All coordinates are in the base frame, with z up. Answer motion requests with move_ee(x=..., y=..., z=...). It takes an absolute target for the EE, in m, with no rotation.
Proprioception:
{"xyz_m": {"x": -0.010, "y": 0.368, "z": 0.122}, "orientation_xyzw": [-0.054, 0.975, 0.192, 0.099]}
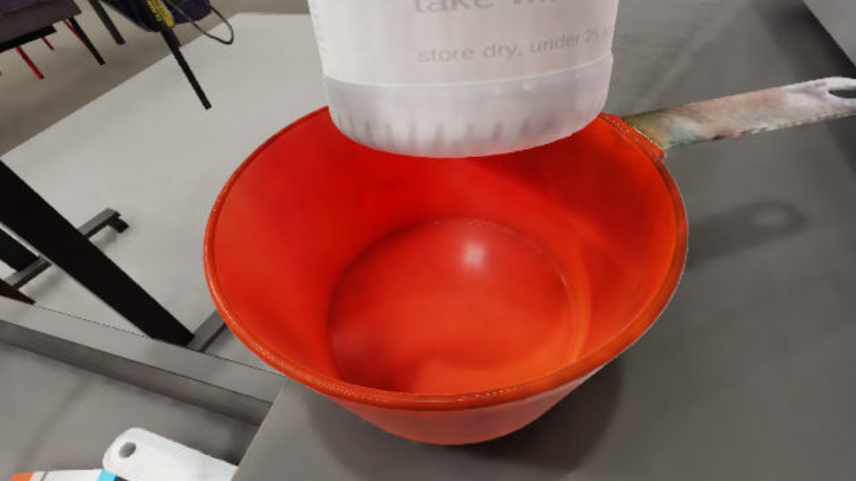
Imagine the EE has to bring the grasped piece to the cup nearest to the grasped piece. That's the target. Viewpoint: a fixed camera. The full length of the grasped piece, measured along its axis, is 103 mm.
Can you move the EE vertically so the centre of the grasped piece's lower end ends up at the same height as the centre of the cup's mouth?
move_ee(x=-0.010, y=0.368, z=0.112)
